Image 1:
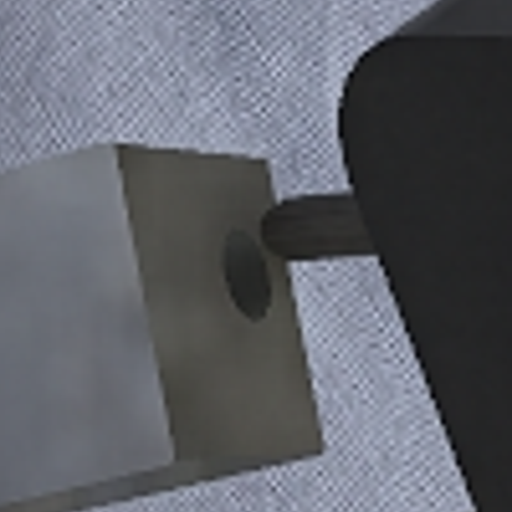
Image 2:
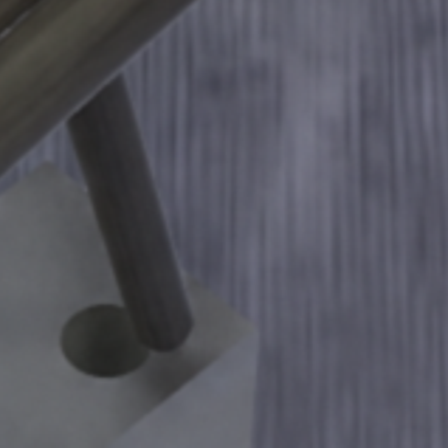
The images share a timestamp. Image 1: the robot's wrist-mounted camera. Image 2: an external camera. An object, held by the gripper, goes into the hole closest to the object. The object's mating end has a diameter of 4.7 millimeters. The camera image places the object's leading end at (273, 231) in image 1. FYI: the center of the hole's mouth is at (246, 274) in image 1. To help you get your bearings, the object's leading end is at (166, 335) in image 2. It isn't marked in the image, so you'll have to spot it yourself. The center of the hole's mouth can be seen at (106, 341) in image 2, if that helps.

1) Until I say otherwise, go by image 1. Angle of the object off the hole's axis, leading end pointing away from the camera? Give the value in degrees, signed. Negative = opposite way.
9
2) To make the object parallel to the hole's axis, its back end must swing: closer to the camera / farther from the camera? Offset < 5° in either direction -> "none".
Farther
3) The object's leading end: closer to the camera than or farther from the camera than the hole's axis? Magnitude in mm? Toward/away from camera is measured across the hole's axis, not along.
Farther, 3.4 mm
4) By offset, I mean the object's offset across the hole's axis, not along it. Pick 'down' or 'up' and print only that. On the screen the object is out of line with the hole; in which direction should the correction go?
down
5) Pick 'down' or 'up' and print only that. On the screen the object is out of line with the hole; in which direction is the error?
up
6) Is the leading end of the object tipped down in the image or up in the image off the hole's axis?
Up
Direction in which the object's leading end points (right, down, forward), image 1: [-0.82, 0.07, 0.57]
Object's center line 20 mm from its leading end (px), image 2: (114, 161)
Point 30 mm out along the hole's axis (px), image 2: (115, 64)
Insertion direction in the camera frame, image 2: [0.03, 0.58, 0.81]
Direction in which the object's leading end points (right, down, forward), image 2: [0.23, 0.56, 0.79]
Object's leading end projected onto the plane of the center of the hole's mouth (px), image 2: (166, 343)
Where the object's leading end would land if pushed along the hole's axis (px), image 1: (260, 235)
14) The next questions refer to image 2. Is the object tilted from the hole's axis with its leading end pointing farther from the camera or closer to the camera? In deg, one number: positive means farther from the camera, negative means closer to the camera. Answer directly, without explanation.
1
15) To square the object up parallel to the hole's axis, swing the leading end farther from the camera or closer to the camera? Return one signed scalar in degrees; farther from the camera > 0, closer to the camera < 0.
-1
